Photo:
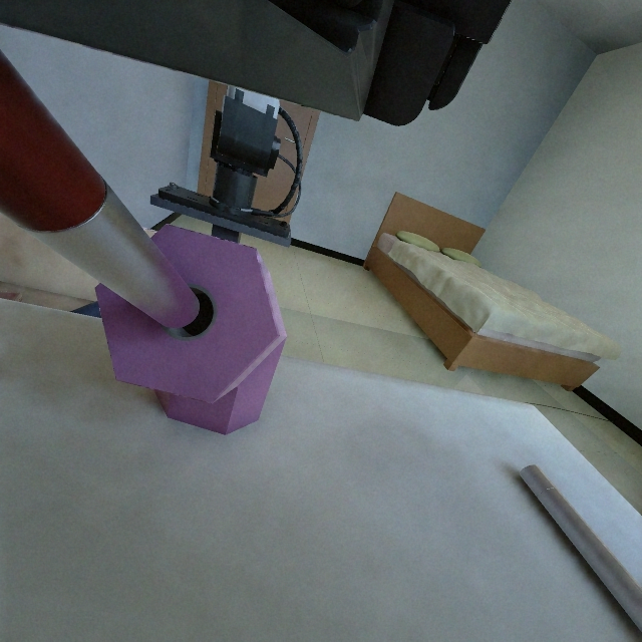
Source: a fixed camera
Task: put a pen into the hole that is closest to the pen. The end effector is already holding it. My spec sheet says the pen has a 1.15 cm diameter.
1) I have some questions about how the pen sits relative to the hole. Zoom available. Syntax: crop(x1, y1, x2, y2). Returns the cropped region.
crop(0, 170, 230, 400)
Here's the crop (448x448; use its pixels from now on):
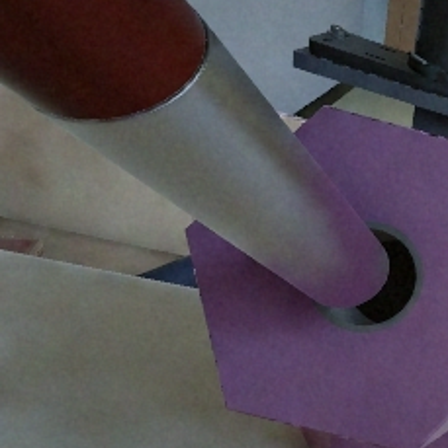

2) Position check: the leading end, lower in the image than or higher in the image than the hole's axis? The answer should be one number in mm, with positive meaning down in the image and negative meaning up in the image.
-0.3

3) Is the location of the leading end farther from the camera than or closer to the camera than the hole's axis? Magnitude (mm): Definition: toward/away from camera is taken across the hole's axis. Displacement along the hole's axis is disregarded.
farther, 0.4 mm

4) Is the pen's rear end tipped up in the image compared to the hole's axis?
yes

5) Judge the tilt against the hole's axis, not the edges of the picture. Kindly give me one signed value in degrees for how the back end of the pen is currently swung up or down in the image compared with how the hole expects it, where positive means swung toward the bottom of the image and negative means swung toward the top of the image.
-15°
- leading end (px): [347, 270]
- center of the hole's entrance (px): [366, 276]
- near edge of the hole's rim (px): [414, 287]
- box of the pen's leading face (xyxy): [303, 234, 390, 309]
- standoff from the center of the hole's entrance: 5.1 mm
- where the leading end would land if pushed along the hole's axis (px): [364, 274]
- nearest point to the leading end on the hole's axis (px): [349, 273]
